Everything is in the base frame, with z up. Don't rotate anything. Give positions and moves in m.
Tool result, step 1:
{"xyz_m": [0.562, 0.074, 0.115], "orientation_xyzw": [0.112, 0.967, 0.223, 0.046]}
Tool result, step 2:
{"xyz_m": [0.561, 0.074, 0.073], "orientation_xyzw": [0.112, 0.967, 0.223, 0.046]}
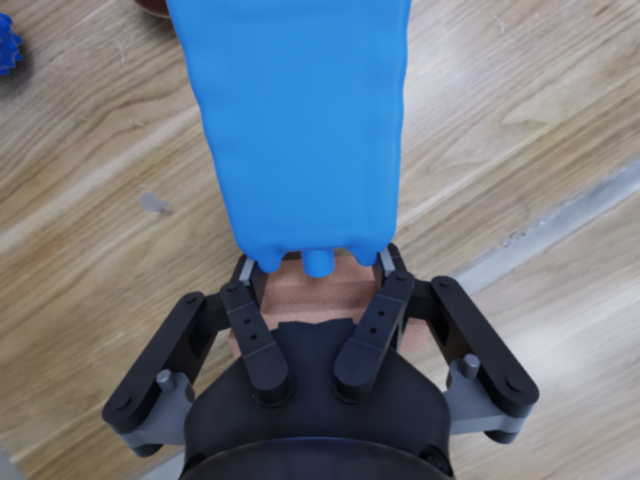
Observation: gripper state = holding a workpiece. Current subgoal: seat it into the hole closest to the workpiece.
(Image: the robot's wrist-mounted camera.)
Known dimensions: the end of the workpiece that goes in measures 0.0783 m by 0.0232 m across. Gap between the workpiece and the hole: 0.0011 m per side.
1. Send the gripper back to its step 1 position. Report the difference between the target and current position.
[0.001, 0.000, 0.042]
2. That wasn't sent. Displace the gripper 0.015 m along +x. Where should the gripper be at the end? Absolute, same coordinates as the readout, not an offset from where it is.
[0.576, 0.074, 0.073]
